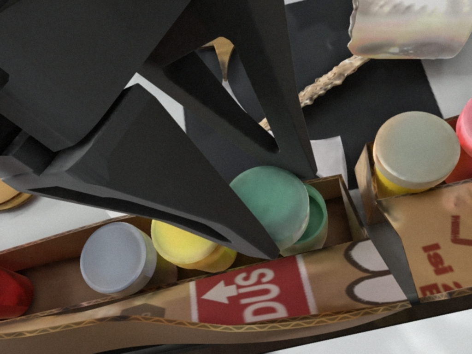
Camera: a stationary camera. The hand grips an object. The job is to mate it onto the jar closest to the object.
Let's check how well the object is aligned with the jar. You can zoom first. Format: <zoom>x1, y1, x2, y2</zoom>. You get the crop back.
<zoom>160, 130, 370, 340</zoom>
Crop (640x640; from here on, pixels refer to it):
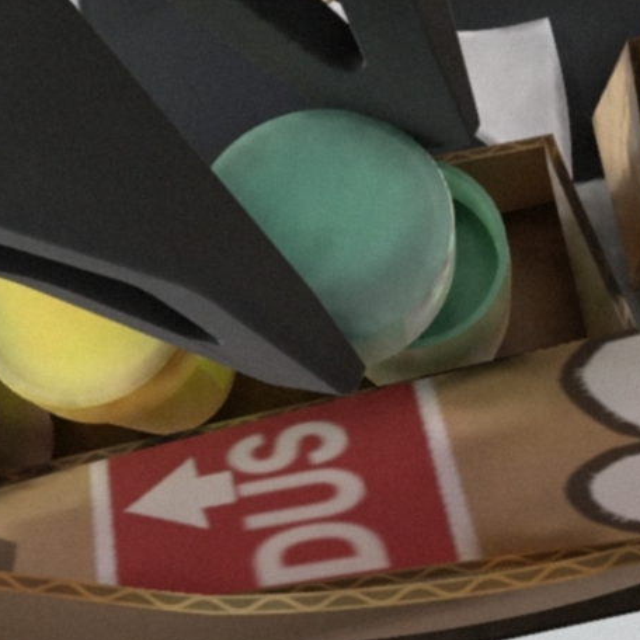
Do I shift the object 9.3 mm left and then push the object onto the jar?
Not yet. That move goes the wrong way. Swing the object's upper end 4° left and 8° to the near side, pivoting on its leading end. Shift the object 9.3 mm right. Then slide it straight on.
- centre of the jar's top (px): x=405, y=249
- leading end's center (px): x=326, y=253
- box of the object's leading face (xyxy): [201, 142, 455, 375]
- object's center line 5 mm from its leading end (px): x=321, y=235
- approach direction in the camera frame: [0.19, 0.36, 0.91]
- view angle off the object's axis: 26°
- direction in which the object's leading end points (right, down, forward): [0.16, 0.50, 0.85]
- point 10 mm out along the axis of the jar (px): x=399, y=225
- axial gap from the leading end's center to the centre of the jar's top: 8.5 mm
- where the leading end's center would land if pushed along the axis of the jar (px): x=334, y=272
